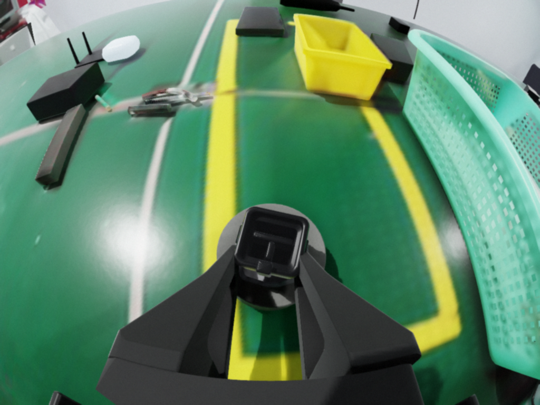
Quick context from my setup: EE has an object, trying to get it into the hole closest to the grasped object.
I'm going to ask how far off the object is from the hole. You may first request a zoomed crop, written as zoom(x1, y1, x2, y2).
zoom(180, 190, 320, 330)
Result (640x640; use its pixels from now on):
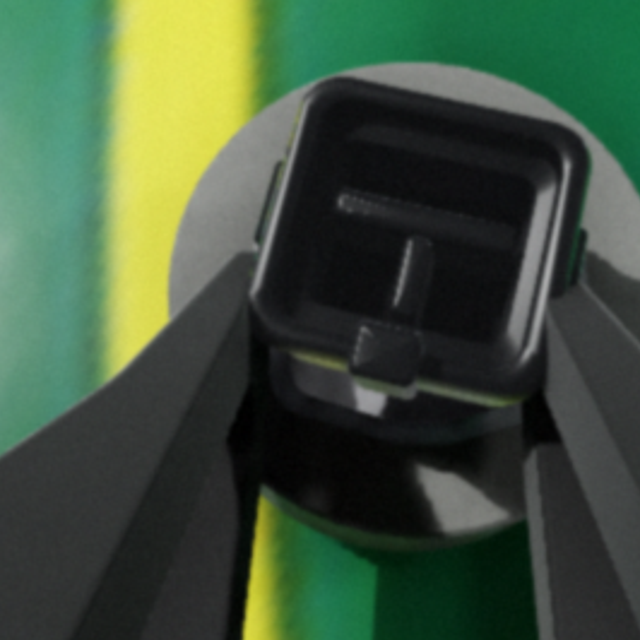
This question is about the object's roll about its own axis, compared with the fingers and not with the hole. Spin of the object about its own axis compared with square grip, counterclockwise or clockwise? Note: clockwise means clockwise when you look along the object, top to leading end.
clockwise
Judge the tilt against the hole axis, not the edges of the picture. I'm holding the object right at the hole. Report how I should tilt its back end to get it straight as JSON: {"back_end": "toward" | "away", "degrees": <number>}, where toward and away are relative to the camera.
{"back_end": "away", "degrees": 7}
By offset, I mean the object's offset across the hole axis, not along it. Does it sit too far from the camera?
No.
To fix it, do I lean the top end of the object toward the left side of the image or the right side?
Right side
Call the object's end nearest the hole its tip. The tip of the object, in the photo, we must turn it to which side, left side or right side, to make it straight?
left
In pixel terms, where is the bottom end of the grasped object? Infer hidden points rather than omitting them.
[423, 278]
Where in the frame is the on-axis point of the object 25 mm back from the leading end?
[420, 226]
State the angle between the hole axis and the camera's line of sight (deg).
18°
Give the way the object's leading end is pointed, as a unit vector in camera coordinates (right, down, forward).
[0.02, 0.39, 0.92]
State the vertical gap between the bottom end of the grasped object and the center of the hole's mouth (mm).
3.8 mm
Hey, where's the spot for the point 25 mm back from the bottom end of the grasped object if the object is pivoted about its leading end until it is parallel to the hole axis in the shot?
[443, 199]
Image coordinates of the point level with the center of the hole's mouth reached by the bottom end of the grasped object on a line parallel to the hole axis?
[420, 288]
